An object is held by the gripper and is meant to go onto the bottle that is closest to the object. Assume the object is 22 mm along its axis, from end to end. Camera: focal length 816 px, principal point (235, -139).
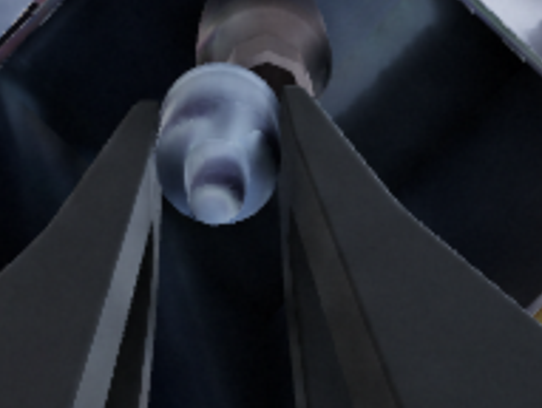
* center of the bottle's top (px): (266, 96)
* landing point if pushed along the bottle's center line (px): (222, 116)
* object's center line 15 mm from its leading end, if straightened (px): (217, 173)
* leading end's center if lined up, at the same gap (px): (266, 102)

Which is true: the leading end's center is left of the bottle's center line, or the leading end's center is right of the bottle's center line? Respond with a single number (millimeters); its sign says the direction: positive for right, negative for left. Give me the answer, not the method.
-6.0

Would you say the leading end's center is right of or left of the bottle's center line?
left

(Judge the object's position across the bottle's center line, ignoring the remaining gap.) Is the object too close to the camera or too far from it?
Too far

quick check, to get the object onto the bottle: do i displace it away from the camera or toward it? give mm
toward the camera, 2.9 mm
